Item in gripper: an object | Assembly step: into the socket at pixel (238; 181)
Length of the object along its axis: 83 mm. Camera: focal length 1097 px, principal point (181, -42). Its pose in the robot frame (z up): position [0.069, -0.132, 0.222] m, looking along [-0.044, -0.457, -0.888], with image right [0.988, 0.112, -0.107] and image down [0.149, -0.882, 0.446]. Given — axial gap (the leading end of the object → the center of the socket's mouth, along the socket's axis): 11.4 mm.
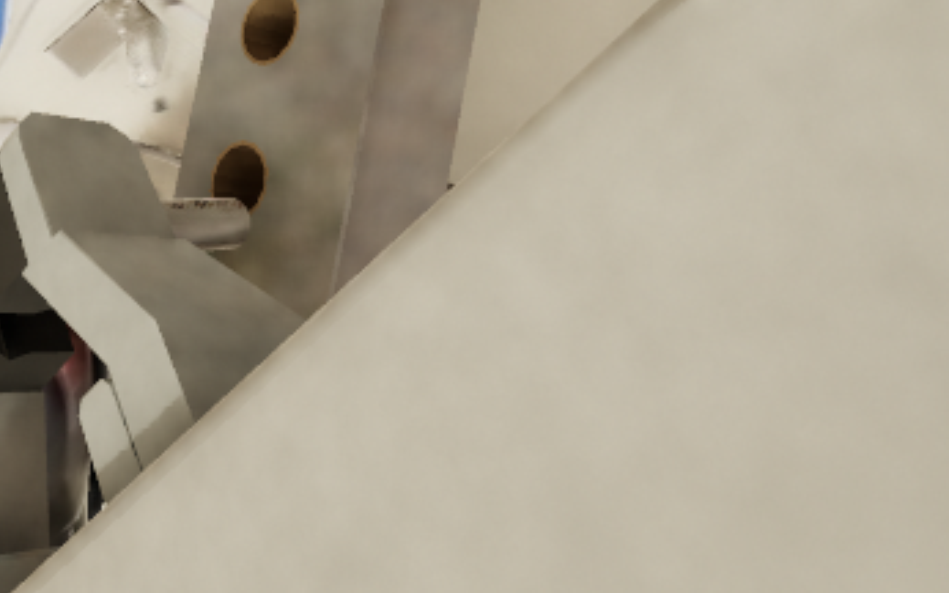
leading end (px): (236, 223)
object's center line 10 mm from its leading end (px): (191, 225)
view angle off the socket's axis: 47 degrees
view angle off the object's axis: 42 degrees
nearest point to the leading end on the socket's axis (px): (187, 174)
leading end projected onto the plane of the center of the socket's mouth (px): (287, 228)
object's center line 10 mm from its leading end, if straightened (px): (187, 217)
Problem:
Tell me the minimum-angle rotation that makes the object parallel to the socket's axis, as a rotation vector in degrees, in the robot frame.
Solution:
[-4, -7, 0]
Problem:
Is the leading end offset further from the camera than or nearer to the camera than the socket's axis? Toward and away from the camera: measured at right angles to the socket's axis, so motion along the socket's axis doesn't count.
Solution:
nearer
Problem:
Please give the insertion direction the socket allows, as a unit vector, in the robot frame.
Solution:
[0.75, -0.39, -0.53]
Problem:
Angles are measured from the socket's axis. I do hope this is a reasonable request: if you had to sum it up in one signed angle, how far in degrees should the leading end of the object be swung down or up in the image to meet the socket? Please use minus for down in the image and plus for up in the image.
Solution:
-6°
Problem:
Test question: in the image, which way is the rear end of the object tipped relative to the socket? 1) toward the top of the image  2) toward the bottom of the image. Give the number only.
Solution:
2
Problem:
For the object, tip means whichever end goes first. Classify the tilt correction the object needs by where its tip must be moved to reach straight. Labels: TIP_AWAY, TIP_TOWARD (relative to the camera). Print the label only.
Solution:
TIP_TOWARD
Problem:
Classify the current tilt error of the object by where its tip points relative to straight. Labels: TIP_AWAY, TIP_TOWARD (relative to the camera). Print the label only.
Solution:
TIP_AWAY
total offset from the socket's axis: 14 mm
